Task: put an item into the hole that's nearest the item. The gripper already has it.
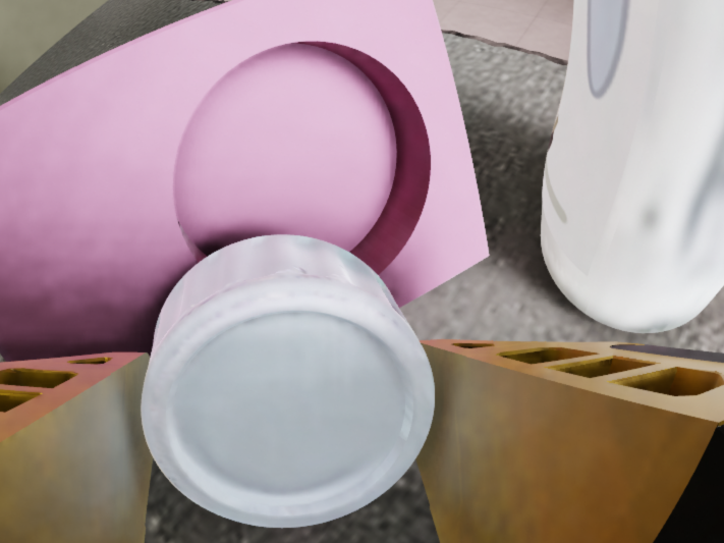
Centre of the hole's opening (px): [313, 182]
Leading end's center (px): [280, 358]
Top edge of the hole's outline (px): [314, 41]
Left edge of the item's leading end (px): [155, 365]
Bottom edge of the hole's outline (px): [312, 306]
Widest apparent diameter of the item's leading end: 249 px
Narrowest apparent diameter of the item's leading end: 223 px
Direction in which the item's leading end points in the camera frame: [-0.10, -0.18, 0.98]
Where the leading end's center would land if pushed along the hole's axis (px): [267, 334]
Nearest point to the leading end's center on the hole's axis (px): [333, 195]
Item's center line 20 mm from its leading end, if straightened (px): [320, 428]

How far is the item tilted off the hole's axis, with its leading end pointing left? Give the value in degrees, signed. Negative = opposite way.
-13

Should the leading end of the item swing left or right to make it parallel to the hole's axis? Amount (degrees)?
Left, 13°

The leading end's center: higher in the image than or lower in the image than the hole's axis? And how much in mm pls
Lower, 30 mm

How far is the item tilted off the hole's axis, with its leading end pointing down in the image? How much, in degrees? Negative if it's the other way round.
+9

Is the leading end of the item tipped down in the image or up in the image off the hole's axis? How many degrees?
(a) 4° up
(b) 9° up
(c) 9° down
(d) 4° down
c
